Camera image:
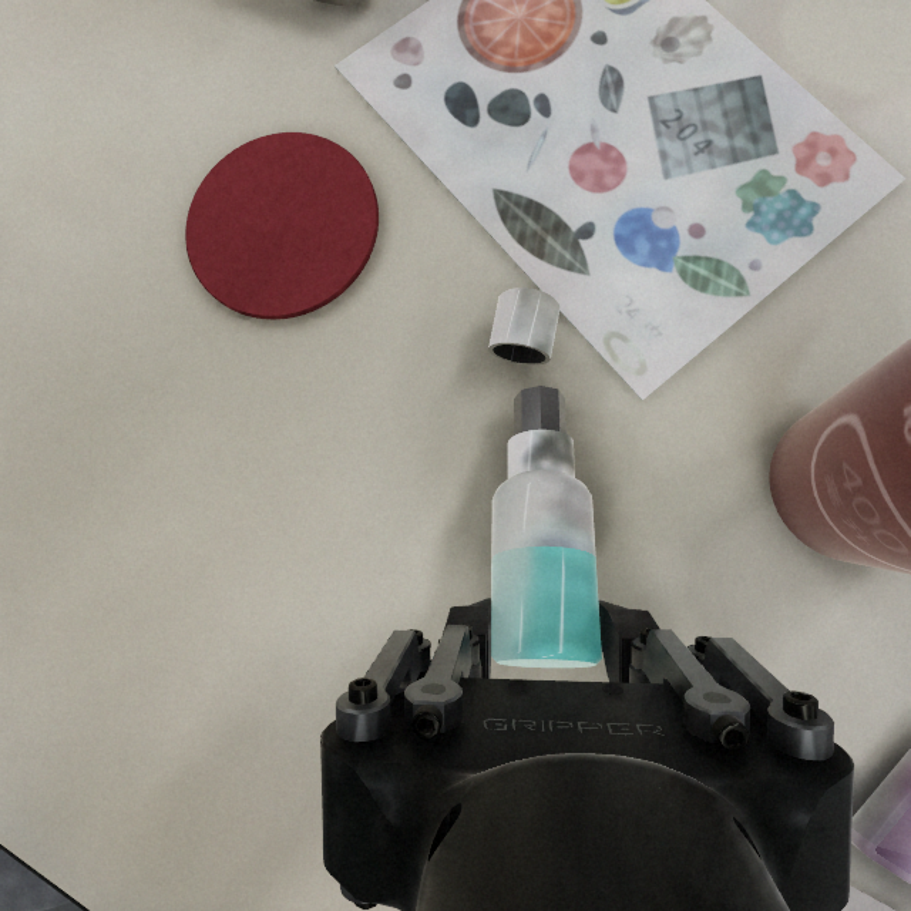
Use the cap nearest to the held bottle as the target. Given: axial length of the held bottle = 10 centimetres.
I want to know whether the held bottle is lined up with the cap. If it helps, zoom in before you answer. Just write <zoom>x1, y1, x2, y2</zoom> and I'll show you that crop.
<zoom>420, 330, 680, 590</zoom>
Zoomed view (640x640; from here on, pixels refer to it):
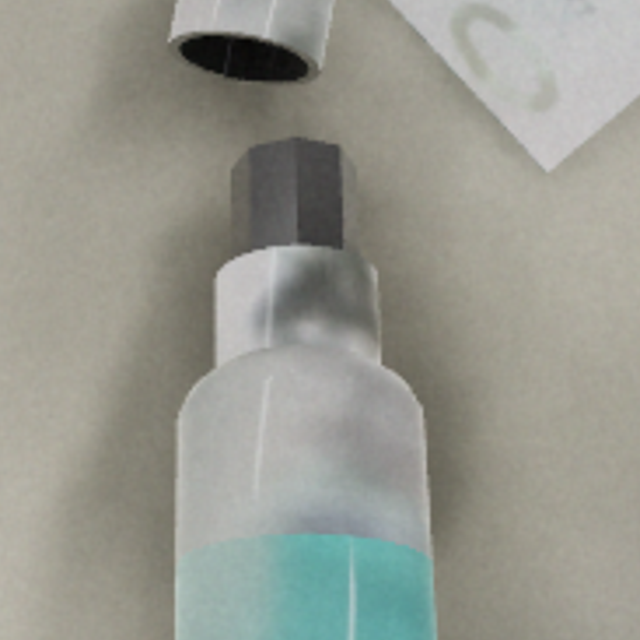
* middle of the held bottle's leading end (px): [293, 168]
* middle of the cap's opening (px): [243, 59]
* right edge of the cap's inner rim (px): [309, 71]
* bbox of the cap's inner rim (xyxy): [179, 35, 309, 82]
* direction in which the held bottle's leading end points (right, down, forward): [0.03, -0.92, 0.40]
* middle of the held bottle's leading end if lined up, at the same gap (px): [226, 151]
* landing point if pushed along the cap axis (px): [310, 76]
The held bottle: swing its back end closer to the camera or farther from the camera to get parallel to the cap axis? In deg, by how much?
farther, 15°
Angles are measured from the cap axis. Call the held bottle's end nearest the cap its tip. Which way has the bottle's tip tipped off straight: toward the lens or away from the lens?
Away from the lens, by 15°.
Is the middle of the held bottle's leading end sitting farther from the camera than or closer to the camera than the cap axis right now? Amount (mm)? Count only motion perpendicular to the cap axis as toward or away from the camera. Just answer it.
farther, 3 mm
